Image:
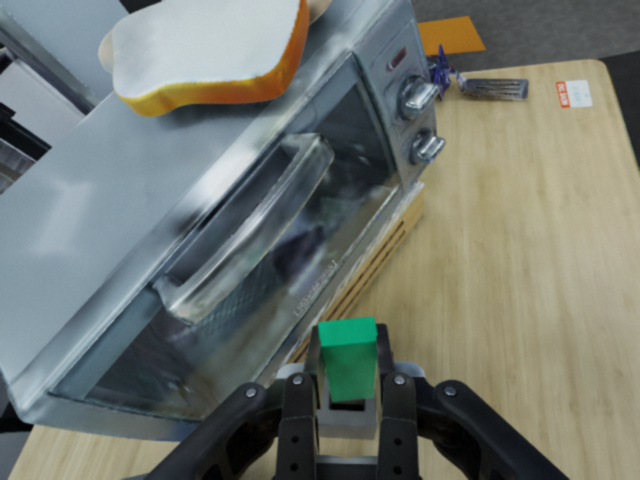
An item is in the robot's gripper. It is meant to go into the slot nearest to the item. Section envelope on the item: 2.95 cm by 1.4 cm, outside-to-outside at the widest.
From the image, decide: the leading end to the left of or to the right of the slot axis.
right
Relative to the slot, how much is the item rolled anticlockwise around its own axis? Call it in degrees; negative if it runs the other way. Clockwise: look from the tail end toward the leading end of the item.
7.4
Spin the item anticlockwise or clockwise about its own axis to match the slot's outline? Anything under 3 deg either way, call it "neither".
clockwise
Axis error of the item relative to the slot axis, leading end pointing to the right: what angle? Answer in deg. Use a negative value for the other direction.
1.6
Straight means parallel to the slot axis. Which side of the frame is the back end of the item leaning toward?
Left
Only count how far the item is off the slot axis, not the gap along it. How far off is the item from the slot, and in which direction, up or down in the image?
6.7 mm down
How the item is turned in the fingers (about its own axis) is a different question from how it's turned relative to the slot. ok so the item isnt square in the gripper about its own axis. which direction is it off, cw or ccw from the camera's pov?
ccw
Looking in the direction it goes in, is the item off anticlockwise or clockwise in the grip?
anticlockwise
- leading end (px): (351, 389)
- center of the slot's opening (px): (346, 400)
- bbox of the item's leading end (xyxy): [330, 377, 374, 402]
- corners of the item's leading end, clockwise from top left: (330, 381), (370, 377), (374, 398), (331, 402)
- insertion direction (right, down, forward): [0.07, 0.67, 0.74]
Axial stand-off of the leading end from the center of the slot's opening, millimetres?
Hard to tell from this far: probably 25 to 56 mm. A closer look would settle it.
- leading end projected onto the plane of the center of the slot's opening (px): (351, 409)
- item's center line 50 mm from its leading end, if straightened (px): (352, 362)
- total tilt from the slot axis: 1.7 deg
